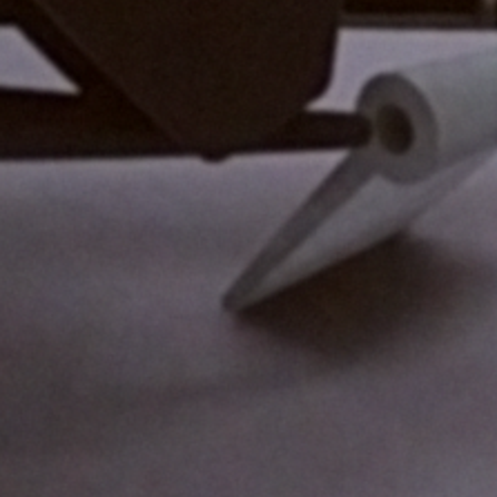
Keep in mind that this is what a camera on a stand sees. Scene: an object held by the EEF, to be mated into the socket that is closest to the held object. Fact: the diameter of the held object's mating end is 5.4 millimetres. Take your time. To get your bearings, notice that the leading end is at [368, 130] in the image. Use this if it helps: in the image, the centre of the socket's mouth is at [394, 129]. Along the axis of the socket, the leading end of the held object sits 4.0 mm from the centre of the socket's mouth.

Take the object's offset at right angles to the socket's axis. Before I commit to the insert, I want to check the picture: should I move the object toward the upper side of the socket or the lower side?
Move it toward the lower side in the picture.
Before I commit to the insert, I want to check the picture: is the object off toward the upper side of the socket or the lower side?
It's off toward the upper side in the picture.
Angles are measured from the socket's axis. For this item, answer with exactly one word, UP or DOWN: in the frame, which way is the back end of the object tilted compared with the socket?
UP
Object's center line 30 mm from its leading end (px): [113, 127]
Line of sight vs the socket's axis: 45°
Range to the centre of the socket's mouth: 8.3 cm
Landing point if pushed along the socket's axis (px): [392, 123]
